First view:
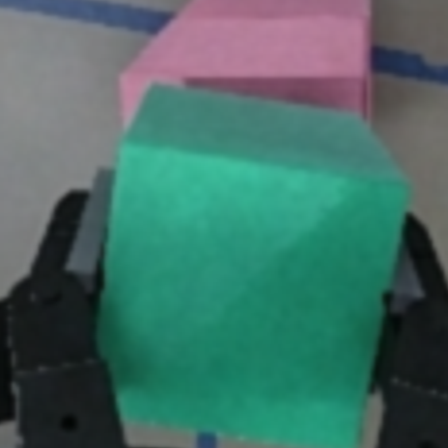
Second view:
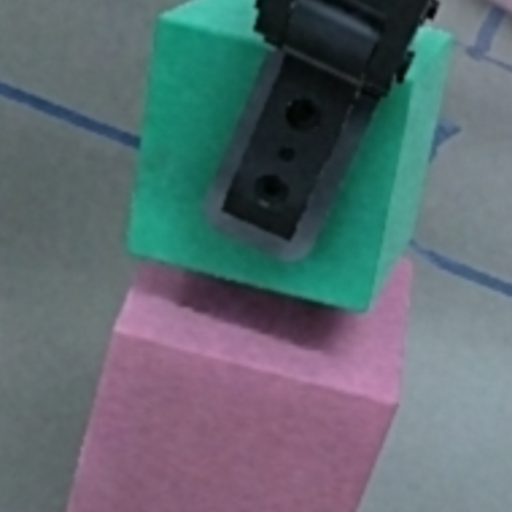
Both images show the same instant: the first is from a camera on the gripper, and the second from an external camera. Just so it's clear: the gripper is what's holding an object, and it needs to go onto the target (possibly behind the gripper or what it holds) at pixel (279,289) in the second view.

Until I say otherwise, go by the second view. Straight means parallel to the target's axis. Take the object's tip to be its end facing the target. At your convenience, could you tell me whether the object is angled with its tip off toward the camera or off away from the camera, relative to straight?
Toward
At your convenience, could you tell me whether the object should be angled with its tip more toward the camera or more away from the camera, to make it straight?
Away
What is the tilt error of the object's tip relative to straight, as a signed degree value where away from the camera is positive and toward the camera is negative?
-9°
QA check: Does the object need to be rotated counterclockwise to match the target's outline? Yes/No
Yes
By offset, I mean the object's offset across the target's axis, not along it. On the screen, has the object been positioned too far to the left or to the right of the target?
It has been positioned too far to the left.
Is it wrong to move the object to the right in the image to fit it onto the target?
No
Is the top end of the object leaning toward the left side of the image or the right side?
Left side
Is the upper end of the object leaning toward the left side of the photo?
Yes
